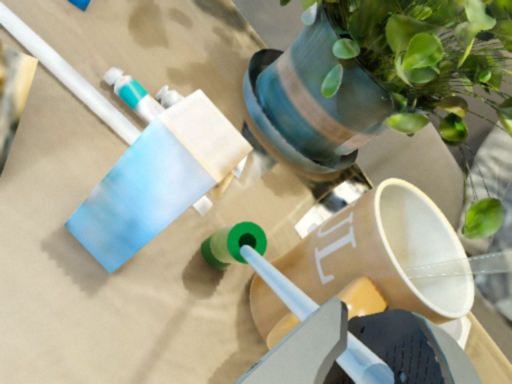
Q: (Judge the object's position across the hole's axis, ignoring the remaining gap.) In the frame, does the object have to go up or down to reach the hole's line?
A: It has to go up in the frame.
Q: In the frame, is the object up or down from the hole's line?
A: It's down from the line in the frame.
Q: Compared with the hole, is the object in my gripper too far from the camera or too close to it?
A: It's too close to the camera.
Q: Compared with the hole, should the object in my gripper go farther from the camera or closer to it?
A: It should go farther from the camera.
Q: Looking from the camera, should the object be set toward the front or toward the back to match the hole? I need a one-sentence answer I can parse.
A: It should be set toward the back.
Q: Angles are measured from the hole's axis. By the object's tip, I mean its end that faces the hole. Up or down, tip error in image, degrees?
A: Up 9°
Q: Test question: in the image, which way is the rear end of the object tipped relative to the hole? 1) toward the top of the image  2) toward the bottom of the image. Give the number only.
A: 2
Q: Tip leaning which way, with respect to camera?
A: Away from the camera.
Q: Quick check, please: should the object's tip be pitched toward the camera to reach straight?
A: Yes
